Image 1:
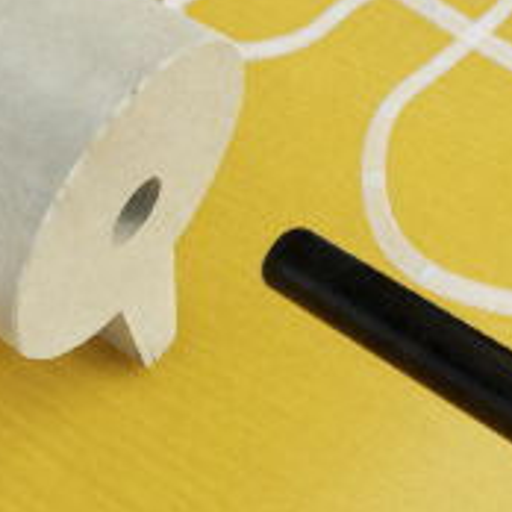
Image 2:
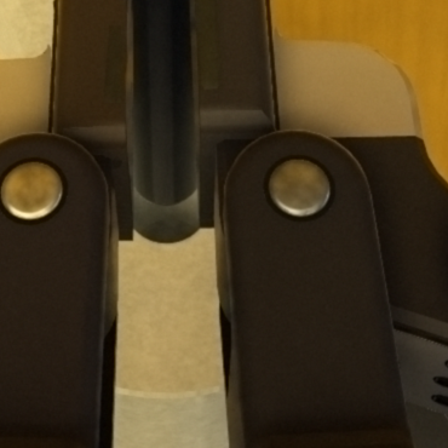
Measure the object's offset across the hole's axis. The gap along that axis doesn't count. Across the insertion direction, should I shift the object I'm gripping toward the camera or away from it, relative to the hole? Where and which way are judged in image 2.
I should shift it away from the camera.
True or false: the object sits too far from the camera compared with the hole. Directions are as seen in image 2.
False
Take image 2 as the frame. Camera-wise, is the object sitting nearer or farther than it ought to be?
nearer
